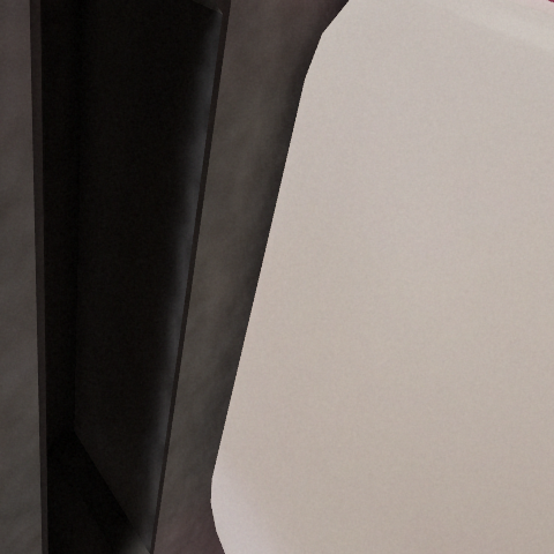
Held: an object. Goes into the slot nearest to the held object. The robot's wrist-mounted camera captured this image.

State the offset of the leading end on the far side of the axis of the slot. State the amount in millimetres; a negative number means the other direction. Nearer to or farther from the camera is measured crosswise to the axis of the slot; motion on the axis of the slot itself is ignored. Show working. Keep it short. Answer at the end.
Leading end at (275, 307), slot at (117, 378)
Gap along the axis ≈ 1.6 mm
Pushed straight in, it lands at (268, 301)
Its miss has a component of 39.8 px away from the camera
Scale that way ≈ 5.45 px/mm
Offset = 39.8 / 5.45 = 7.3 mm
So: 7.3
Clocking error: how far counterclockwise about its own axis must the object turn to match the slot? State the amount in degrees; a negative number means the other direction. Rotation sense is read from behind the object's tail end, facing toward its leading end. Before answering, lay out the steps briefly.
Across its leading end, its midline runs from (231, 481) to (347, 28)
Matched to the slot, that would run from (233, 480) to (345, 28)
So it's rolled about 1° clockwise
So: 1
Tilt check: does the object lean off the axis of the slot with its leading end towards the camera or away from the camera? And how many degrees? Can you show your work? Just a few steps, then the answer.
If it were straight, the object would be seen about 53° from end-on
It's seen about 54° from end-on
Its tail end leans 54 - 53 = 1° away from the camera, so its leading end points towards the camera
So: 1° towards
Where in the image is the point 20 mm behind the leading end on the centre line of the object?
(386, 407)
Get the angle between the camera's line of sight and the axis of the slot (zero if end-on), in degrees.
48
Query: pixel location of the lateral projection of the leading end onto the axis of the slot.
(123, 387)
